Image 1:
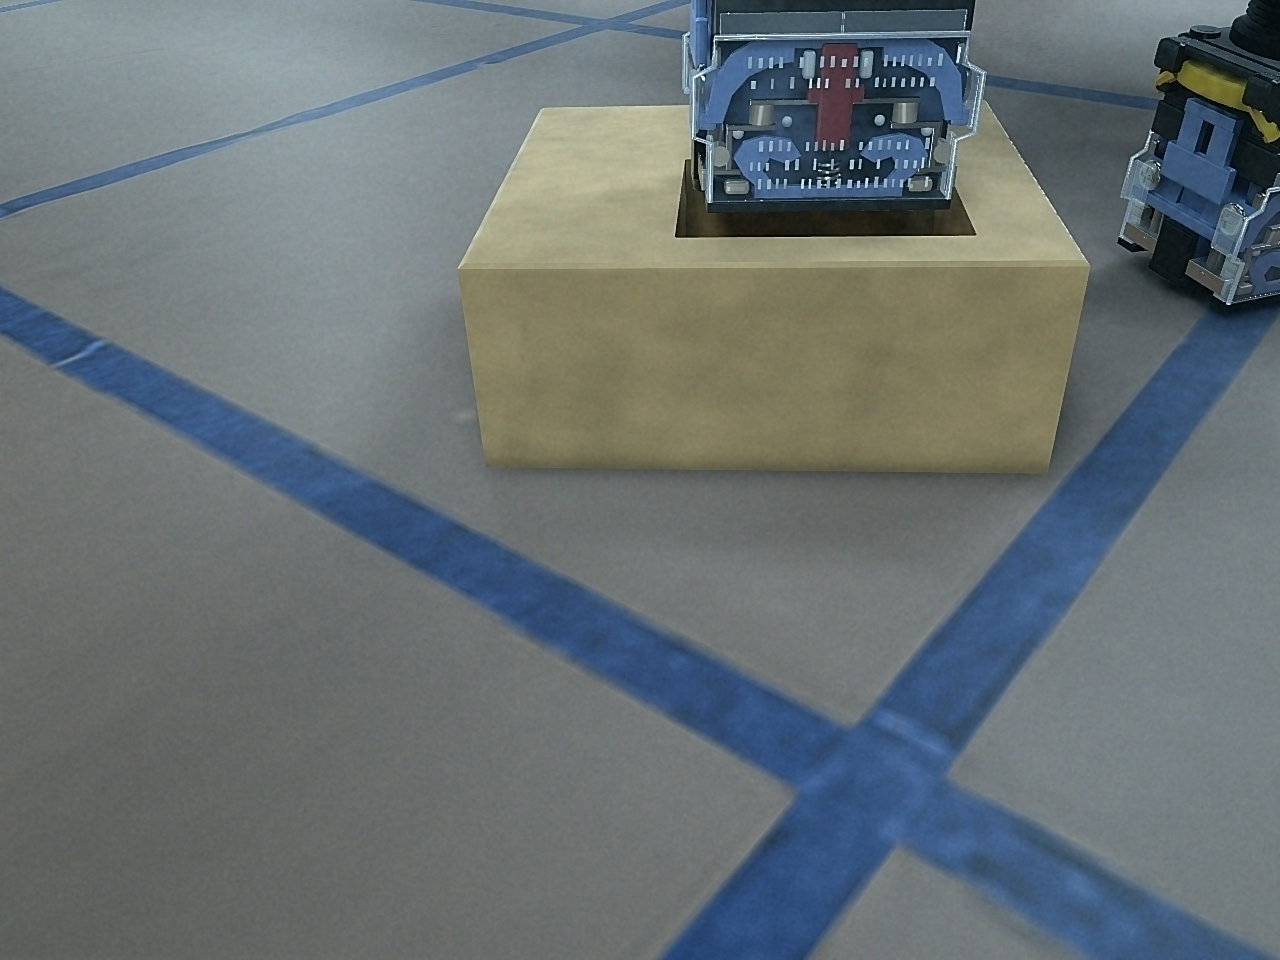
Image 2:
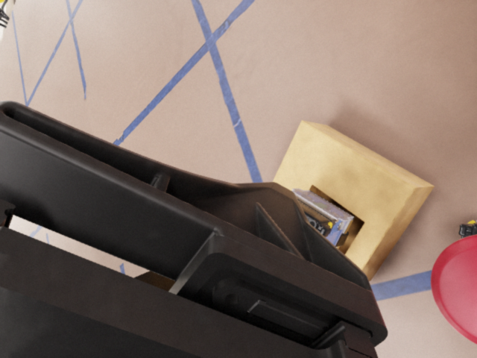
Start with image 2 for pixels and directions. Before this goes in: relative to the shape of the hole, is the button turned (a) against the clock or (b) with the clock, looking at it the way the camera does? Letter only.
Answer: a
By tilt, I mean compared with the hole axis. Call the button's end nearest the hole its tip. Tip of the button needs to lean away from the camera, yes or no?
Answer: No
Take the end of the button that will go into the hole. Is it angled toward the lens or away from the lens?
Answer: Away from the lens
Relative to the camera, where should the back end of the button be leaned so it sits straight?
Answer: Away from the camera
